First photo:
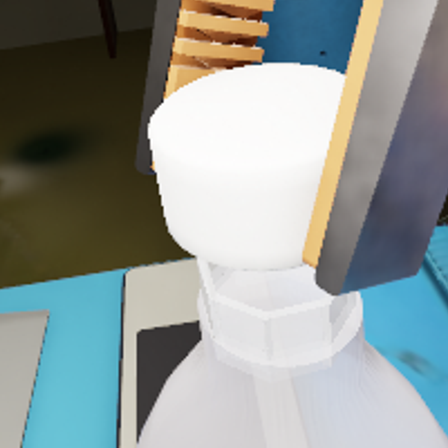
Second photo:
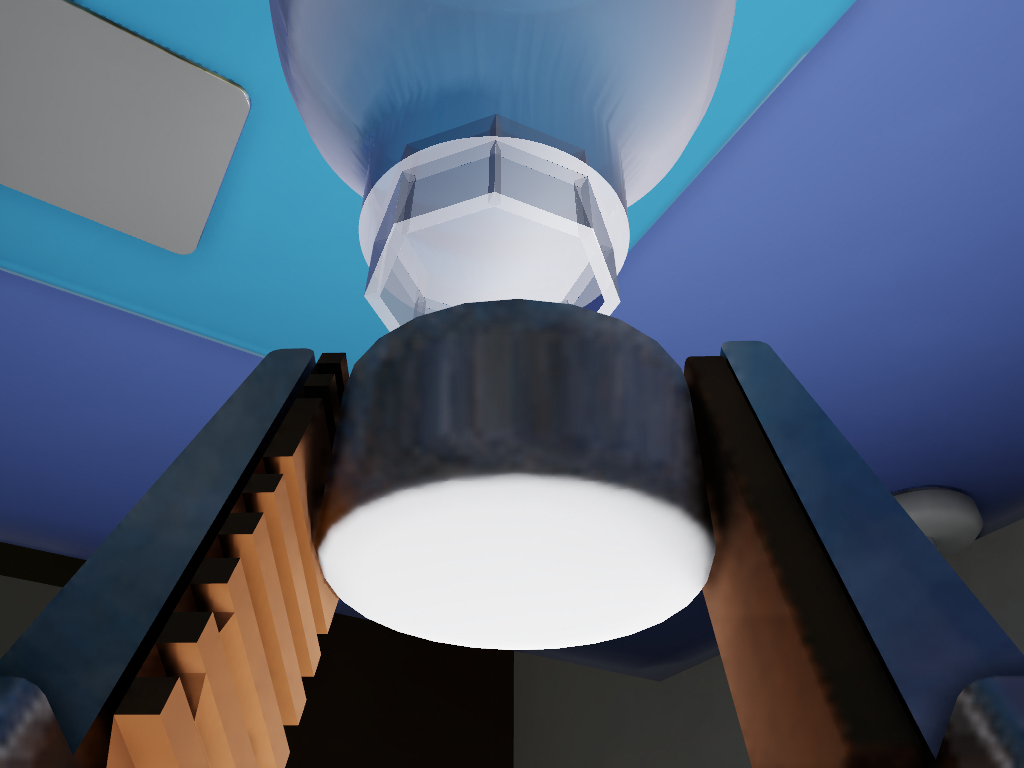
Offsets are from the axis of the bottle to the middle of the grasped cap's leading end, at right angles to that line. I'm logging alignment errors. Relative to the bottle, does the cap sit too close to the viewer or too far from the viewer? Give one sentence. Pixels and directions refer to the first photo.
It sits too close to the viewer.
